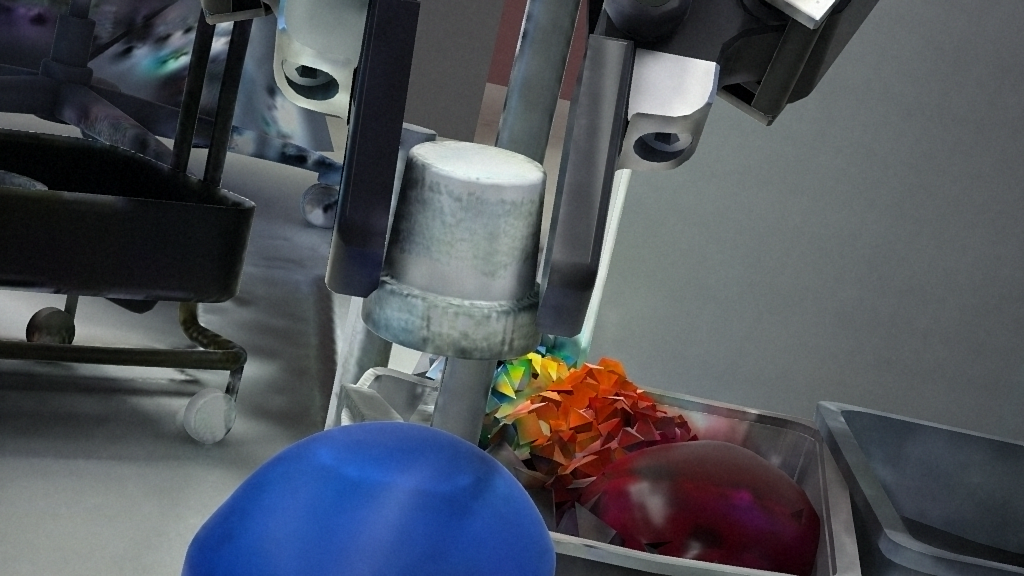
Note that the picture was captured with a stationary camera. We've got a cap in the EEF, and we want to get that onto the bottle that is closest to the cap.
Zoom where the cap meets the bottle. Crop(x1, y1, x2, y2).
crop(200, 0, 740, 540)
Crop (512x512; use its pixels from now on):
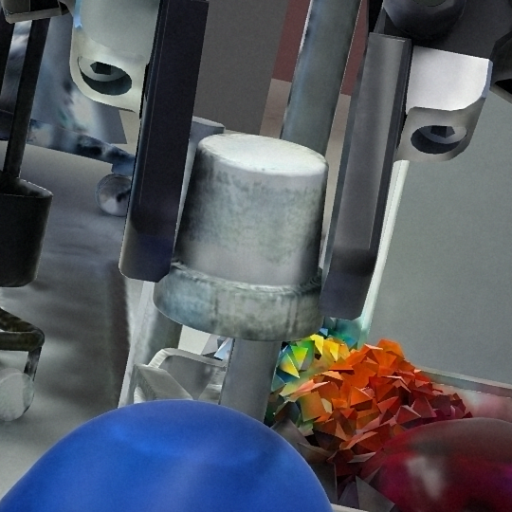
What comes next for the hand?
Swing the cap's tail end 3° to the right and 8° further from the camera, pivoting on its leading end. Move the cap 5 mm further from the camera. Then guide it straight on.
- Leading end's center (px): (237, 312)
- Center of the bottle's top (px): (209, 407)
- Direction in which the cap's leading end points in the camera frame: [-0.16, 0.94, 0.29]
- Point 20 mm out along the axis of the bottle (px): (237, 279)
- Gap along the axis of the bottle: 16 mm
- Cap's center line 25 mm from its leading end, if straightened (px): (274, 148)
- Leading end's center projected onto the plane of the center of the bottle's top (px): (214, 415)
